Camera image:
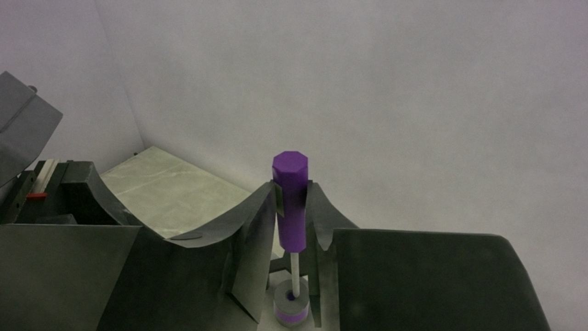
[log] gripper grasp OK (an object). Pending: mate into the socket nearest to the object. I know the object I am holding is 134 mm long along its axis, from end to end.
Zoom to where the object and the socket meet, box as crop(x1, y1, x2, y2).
crop(260, 231, 360, 331)
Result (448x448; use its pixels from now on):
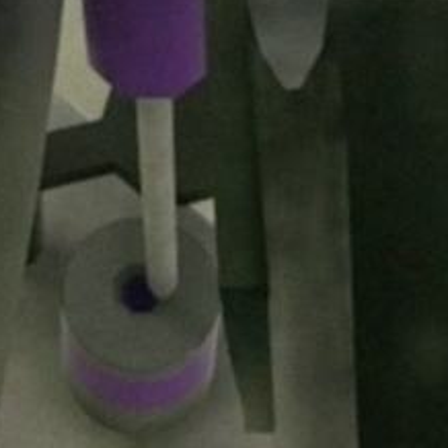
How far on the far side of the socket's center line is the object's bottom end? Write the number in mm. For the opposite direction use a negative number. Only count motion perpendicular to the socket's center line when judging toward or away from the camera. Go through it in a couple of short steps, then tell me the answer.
Leading end at [162, 292], socket at [141, 289]
Gap along the axis ≈ 2.4 mm
Pushed straight in, it lands at [162, 299]
Its miss has a component of 8.4 px toward the camera
Scale that way ≈ 5.56 px/mm
Offset = 8.4 / 5.56 = 1.5 mm
Answer: -1.5
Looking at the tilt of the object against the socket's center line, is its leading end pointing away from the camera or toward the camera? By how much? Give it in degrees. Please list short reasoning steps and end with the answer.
Leading end at [162, 292]
50 mm back along its center line: [155, 130]
If it were straight, that would be at [174, 117]
The difference has a component of 13.0 px toward the camera
At about 5.82 px/mm, that's 13.0 / 5.82 = 2.2 mm
Its rear end leans asin(2.2 / 50) = 3° that way, so its leading end points away from the camera
Answer: 3° away
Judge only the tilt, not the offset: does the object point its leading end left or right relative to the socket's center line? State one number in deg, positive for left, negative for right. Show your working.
Leading end at [162, 292]
50 mm back along its center line: [155, 130]
If it were straight, that would be at [174, 117]
The difference has a component of 18.4 px left
At about 6.75 px/mm, that's 18.4 / 6.75 = 2.7 mm
Its rear end leans asin(2.7 / 50) = 3° that way, so its leading end points right
Answer: -3
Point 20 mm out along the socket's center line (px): [144, 226]
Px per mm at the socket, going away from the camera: 5.5
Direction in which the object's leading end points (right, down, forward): [0.03, 0.77, 0.64]
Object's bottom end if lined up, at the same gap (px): [141, 282]
